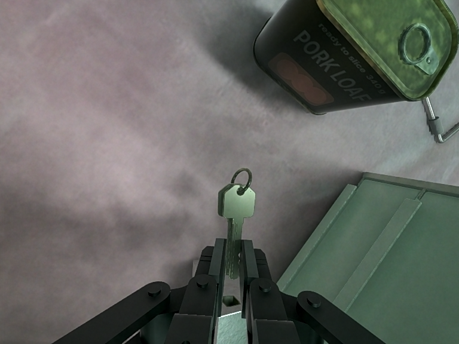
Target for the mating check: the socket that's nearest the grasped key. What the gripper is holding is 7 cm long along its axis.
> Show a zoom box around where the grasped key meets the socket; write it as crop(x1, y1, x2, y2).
crop(150, 214, 280, 344)
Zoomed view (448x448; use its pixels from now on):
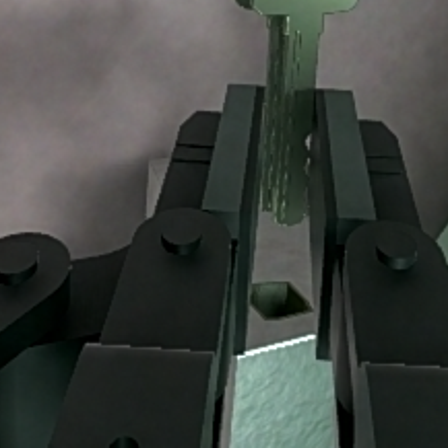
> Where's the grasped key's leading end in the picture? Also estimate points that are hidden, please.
[280, 217]
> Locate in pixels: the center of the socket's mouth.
[275, 299]
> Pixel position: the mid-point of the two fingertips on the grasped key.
[286, 157]
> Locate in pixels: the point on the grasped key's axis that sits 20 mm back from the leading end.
[287, 115]
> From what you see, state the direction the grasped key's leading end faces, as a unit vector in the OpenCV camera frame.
[-0.06, 0.99, 0.12]
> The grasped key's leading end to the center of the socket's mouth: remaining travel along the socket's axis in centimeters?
2.00 cm
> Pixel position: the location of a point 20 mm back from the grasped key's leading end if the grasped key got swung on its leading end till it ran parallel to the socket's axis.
[289, 115]
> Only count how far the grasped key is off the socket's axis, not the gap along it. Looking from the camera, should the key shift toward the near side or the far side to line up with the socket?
Far side
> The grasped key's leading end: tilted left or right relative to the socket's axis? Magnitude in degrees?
1 degree right
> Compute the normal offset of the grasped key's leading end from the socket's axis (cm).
0.47
